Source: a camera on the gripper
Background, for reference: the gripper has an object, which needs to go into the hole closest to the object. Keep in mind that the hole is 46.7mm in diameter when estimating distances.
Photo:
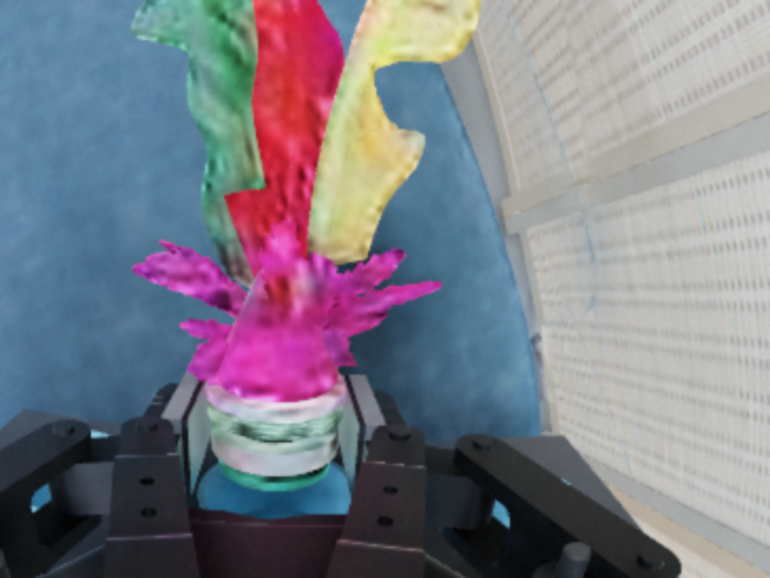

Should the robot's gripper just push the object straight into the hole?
No. Swing the object's tail end 4 degrees towards the camera, pivoting on its leading end. Move the object 2 mm right and 4 mm towards the camera. Then slide it straight in.
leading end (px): (274, 462)
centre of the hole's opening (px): (279, 491)
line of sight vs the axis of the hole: 53 degrees
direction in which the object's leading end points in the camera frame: [-0.04, 0.99, 0.14]
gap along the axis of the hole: 9 mm
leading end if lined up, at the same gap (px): (280, 468)
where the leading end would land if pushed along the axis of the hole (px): (273, 484)
